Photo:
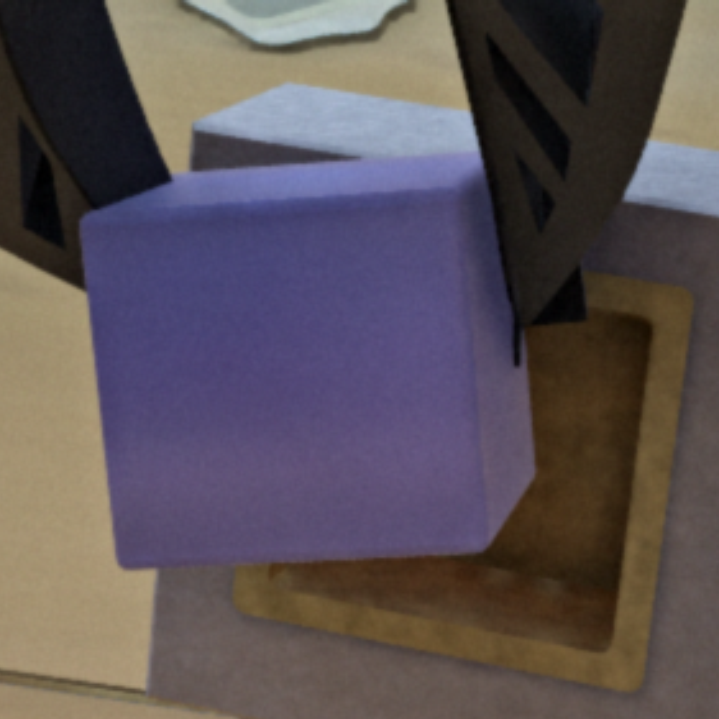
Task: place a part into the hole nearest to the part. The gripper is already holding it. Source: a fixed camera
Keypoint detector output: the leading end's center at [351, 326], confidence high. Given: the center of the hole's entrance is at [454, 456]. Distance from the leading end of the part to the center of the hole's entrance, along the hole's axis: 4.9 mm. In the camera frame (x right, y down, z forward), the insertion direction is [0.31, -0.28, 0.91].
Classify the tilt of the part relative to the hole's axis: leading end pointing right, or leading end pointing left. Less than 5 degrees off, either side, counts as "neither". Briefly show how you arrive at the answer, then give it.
Leading end at [351, 326]
20 mm back along its center line: [304, 366]
If it were straight, that would be at [270, 378]
The difference has a component of 32.9 px right
At about 11.97 px/mm, that's 32.9 / 11.97 = 2.7 mm
Its back end leans asin(2.7 / 20) = 8° that way, so its leading end points left
So: Left

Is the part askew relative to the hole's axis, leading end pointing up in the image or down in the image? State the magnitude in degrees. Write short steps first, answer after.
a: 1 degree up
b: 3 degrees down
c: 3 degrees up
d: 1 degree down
Leading end at [351, 326]
20 mm back along its center line: [304, 366]
If it were straight, that would be at [270, 378]
The difference has a component of 14.2 px up in the image
At about 12.36 px/mm, that's 14.2 / 12.36 = 1.1 mm
Its back end leans asin(1.1 / 20) = 3° that way, so its leading end points down in the image
So: b

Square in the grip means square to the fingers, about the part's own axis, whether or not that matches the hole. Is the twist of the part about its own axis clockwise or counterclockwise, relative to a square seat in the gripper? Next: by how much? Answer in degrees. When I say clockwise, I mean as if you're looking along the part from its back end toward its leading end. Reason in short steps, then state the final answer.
Across its leading end, its midline runs from [335, 160] to [366, 489]
Square in the fingers, that would run from [332, 160] to [370, 489]
So it's rolled about 1° clockwise
So: Clockwise, 1 degree

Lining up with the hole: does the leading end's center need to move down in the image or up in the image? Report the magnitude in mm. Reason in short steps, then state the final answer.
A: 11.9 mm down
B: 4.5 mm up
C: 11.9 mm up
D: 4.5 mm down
Leading end at [351, 326], hole at [454, 456]
Gap along the axis ≈ 4.9 mm
Pushed straight in, it lands at [369, 314]
Its miss has a component of 134.9 px up in the image
Scale that way ≈ 11.34 px/mm
Offset = 134.9 / 11.34 = 11.9 mm
So: A

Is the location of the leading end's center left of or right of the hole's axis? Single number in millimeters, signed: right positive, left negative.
-7.7

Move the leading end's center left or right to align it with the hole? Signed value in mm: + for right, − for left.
7.7

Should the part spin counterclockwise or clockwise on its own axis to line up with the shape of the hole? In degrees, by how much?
Clockwise, 12 degrees

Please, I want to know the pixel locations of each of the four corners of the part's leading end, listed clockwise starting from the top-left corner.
[164, 172], [511, 147], [538, 480], [197, 498]

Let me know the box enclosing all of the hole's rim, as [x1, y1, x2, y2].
[267, 255, 654, 655]

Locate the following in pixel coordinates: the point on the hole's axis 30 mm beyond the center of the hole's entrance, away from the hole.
[343, 548]

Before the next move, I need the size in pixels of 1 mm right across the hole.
11.1

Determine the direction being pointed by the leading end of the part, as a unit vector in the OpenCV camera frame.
[0.18, -0.24, 0.96]

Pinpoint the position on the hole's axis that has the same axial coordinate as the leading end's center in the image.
[437, 470]
